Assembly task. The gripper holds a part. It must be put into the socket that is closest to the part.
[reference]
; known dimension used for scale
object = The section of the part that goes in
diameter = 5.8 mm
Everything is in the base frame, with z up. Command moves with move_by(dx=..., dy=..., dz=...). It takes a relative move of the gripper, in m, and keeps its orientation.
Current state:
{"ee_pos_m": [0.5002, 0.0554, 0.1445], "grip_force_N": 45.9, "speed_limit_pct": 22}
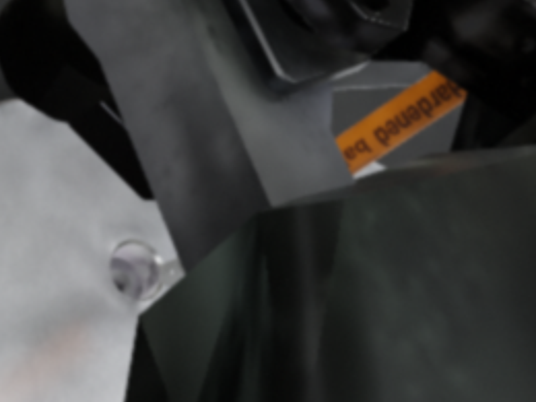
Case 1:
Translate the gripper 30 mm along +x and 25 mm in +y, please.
move_by(dx=0.0300, dy=0.0250, dz=0.0000)
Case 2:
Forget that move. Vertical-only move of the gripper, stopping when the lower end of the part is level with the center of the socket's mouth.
move_by(dx=0.0000, dy=0.0000, dz=-0.0054)
